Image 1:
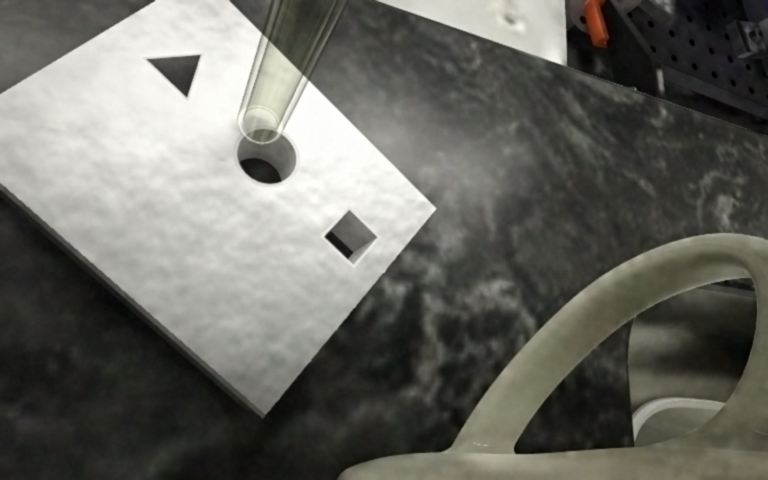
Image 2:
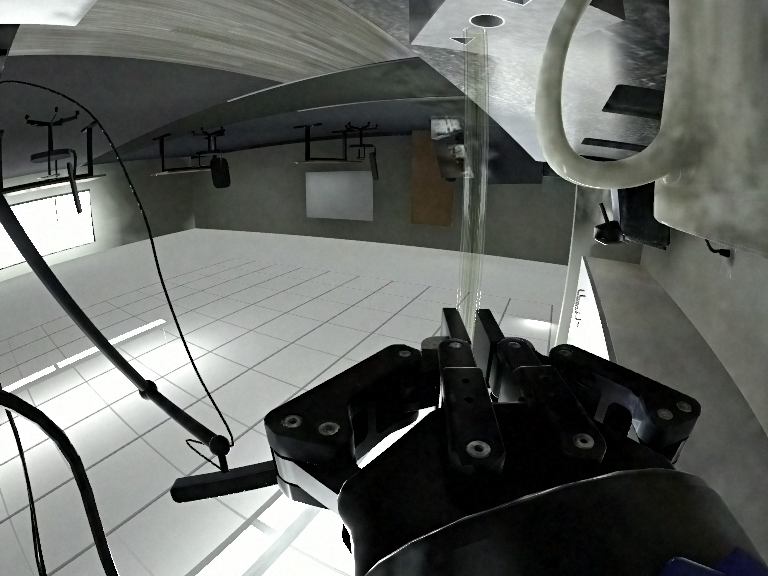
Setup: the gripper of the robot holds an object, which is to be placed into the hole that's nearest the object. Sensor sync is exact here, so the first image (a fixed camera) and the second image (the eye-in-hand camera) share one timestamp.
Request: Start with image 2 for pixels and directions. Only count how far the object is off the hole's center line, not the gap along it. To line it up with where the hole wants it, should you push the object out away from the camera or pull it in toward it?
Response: Pull in
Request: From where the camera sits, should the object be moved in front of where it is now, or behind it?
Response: in front
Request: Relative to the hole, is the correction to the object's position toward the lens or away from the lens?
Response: Toward the lens
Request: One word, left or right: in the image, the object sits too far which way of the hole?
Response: left
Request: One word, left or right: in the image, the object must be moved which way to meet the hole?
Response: right
